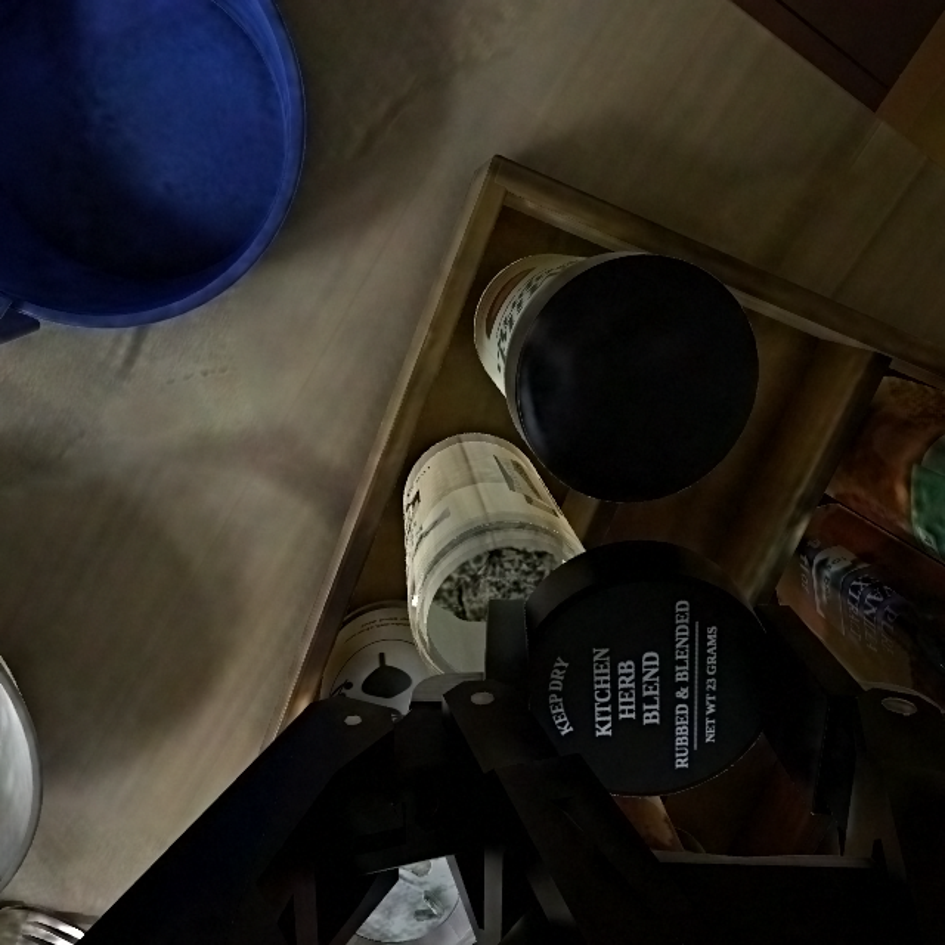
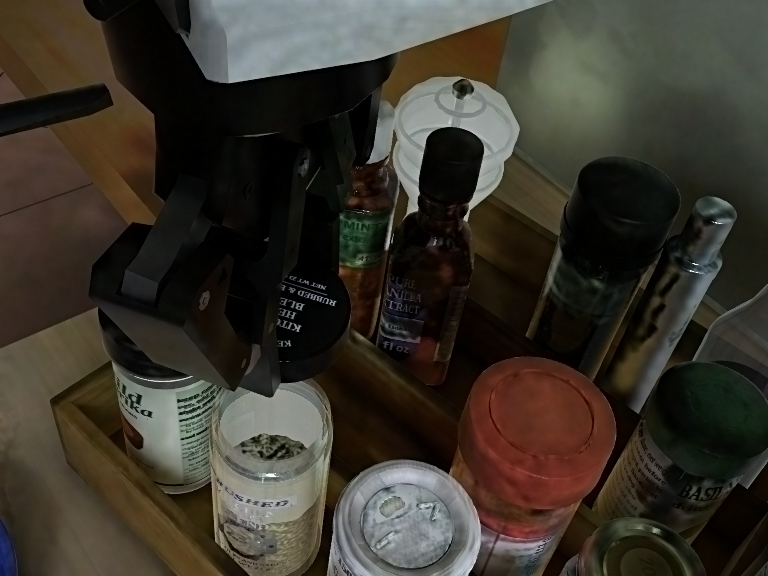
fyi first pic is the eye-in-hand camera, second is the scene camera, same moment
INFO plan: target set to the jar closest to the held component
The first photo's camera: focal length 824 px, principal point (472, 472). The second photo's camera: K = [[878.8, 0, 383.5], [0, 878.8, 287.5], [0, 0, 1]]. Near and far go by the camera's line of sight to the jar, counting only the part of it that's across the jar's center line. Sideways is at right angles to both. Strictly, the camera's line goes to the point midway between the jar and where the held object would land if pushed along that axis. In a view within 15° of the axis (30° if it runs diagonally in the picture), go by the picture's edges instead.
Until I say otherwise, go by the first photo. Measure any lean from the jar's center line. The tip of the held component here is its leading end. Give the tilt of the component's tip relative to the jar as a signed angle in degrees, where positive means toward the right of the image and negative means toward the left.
+7°

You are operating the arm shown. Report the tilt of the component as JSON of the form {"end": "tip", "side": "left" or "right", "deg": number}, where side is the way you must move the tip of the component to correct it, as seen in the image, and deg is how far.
{"end": "tip", "side": "left", "deg": 7}

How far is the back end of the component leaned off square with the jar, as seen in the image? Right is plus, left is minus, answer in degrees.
-7°

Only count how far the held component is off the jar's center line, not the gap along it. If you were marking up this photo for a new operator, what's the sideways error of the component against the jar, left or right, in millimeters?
Right, 21.7 mm
